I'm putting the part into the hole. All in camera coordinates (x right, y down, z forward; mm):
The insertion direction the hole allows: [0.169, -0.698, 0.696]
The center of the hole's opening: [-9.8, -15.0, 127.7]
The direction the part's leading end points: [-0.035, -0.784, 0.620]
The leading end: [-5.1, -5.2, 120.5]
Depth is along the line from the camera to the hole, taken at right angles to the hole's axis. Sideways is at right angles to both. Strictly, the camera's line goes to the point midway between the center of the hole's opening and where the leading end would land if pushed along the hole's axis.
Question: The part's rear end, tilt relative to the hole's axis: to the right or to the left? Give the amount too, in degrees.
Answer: 13° right
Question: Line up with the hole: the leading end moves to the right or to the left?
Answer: left
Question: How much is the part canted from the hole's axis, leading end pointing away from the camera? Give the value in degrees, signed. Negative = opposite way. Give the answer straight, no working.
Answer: -3
